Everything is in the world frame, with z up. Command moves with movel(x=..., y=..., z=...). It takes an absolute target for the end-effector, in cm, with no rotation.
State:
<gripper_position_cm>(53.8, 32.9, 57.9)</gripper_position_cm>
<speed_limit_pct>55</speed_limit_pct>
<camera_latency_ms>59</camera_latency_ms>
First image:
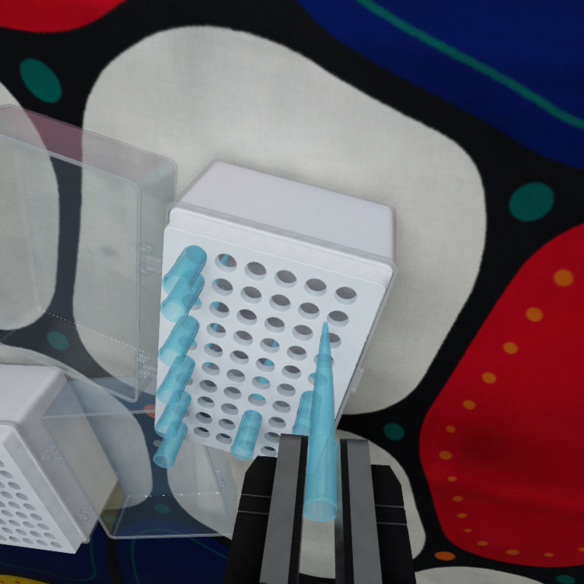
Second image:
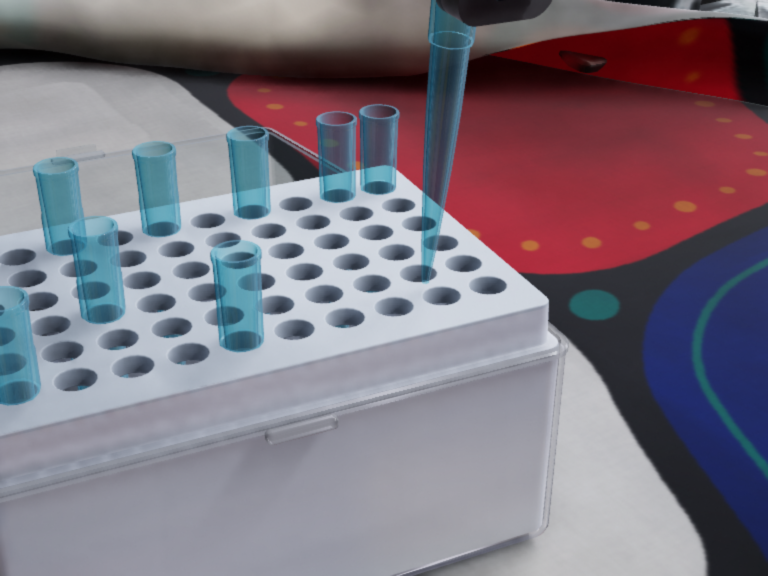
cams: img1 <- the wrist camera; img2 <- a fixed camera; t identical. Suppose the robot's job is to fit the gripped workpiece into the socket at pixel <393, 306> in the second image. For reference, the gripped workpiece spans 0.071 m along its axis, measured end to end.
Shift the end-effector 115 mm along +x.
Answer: movel(x=65.3, y=32.9, z=57.9)
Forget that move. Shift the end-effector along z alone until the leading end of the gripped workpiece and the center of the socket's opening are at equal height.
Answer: movel(x=53.8, y=32.9, z=57.7)
